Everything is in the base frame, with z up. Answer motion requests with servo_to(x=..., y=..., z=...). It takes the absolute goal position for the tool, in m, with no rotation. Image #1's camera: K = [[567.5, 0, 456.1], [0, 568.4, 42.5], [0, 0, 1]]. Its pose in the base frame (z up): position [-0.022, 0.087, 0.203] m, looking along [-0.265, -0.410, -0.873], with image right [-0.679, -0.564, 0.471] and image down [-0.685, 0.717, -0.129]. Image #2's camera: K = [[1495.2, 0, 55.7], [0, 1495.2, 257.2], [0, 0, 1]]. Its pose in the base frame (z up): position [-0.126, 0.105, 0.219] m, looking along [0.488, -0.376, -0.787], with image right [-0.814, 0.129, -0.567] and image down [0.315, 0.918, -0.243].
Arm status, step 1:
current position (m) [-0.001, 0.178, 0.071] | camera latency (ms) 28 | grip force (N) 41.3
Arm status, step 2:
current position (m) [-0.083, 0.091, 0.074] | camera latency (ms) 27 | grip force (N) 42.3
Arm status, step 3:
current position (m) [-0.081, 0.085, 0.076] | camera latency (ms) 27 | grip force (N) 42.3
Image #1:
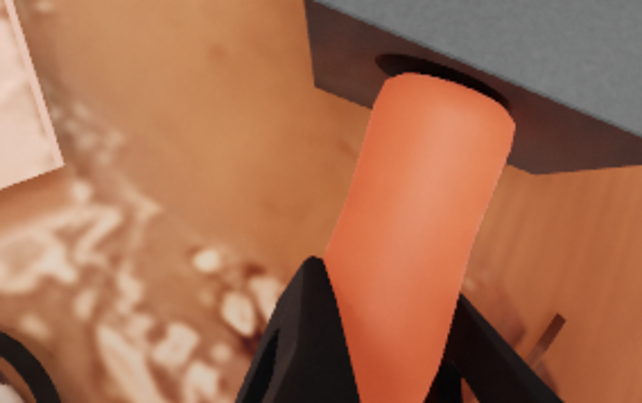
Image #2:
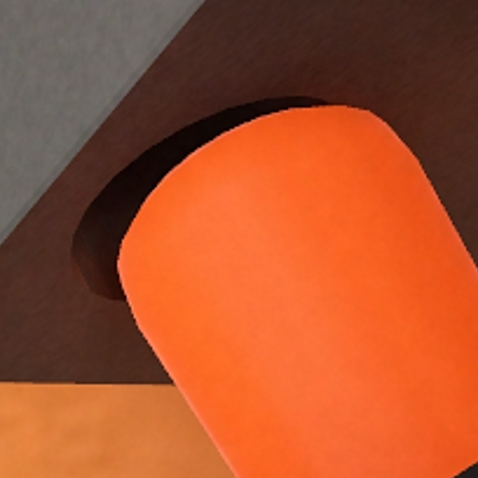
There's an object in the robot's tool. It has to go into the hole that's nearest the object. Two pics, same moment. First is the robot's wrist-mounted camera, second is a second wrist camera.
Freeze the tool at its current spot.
servo_to(x=-0.081, y=0.085, z=0.076)
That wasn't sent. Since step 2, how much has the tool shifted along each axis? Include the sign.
[0.002, -0.006, 0.002]
